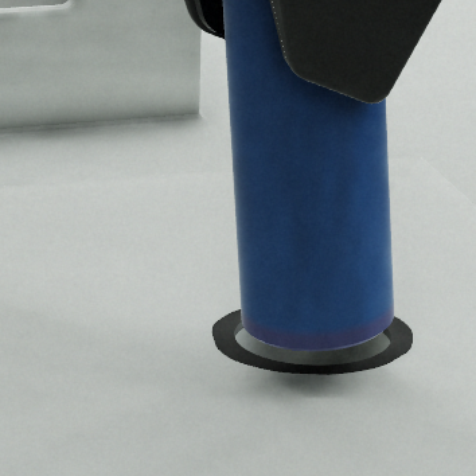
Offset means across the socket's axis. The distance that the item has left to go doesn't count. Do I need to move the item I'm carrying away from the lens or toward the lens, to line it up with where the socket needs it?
I need to move it away from the lens.
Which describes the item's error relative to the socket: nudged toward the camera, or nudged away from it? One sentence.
It's nudged toward the camera.
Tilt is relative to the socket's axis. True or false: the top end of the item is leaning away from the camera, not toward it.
False
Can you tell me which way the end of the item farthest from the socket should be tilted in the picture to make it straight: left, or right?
Right
